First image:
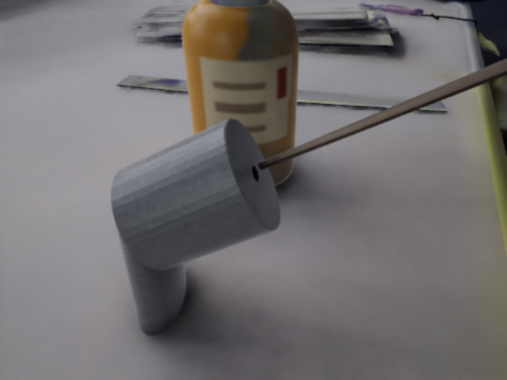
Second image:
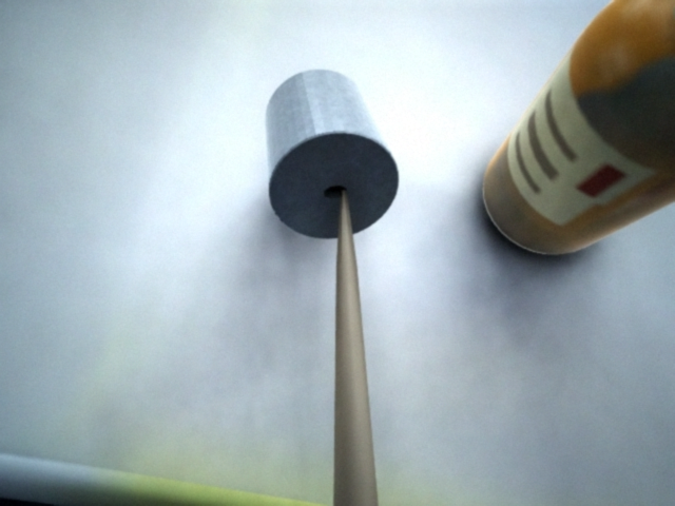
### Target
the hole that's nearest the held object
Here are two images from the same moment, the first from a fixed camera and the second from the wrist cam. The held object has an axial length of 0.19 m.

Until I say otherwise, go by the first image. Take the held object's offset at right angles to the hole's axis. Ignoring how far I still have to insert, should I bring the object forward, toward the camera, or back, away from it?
I should bring it forward.
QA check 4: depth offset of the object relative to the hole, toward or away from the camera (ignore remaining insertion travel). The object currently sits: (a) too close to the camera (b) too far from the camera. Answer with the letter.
b
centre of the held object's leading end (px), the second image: (343, 193)
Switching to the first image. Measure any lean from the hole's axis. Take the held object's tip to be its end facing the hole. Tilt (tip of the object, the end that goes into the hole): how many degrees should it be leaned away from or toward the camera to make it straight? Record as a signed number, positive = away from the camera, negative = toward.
-9°
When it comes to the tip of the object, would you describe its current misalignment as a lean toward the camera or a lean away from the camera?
Away
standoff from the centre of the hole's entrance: 2.1 mm
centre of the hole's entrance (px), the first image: (255, 173)
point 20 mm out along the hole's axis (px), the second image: (345, 232)
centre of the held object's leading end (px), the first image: (259, 166)
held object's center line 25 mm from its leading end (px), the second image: (345, 243)
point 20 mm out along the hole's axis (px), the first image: (305, 152)
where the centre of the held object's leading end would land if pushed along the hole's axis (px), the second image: (342, 189)
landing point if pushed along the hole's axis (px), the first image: (254, 168)
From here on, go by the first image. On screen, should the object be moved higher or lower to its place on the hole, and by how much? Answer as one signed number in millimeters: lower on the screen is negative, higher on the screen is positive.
-1.8 mm
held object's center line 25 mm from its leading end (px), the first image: (321, 141)
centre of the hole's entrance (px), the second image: (335, 192)
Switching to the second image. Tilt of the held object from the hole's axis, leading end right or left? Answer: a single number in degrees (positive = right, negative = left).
+7
